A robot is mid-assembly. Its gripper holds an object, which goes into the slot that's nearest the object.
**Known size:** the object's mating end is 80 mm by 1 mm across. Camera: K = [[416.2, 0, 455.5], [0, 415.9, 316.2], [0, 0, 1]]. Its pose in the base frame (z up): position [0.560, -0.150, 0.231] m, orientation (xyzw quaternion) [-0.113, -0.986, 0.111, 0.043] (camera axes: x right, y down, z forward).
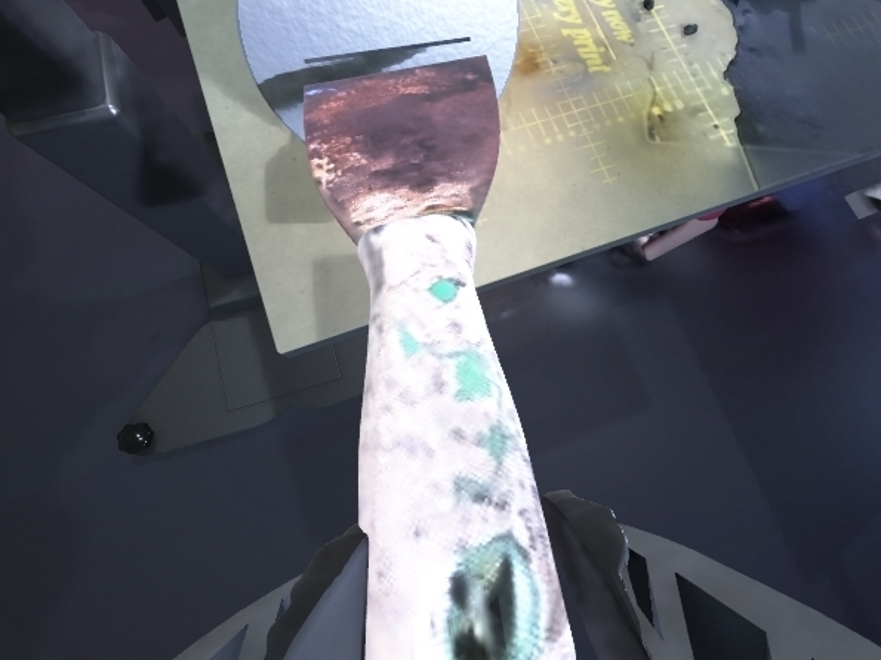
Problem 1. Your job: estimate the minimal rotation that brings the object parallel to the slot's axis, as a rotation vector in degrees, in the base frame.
[0, -2, 5]

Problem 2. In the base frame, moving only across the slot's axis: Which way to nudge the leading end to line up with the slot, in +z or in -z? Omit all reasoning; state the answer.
-z

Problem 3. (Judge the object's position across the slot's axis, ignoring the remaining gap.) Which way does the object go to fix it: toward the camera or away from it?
Away from the camera, 3.7 mm.

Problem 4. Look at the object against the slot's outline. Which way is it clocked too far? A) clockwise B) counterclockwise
B

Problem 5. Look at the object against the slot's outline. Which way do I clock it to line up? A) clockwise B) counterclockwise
A

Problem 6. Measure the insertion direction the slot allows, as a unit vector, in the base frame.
[0.00, -0.92, -0.39]

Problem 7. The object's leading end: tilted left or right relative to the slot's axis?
Right
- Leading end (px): [395, 71]
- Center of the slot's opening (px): [389, 50]
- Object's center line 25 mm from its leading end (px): [399, 99]
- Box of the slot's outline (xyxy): [304, 37, 470, 63]
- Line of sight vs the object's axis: 23 degrees
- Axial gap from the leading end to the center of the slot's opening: 30.6 mm
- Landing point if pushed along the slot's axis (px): [385, 42]
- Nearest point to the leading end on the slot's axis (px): [399, 79]
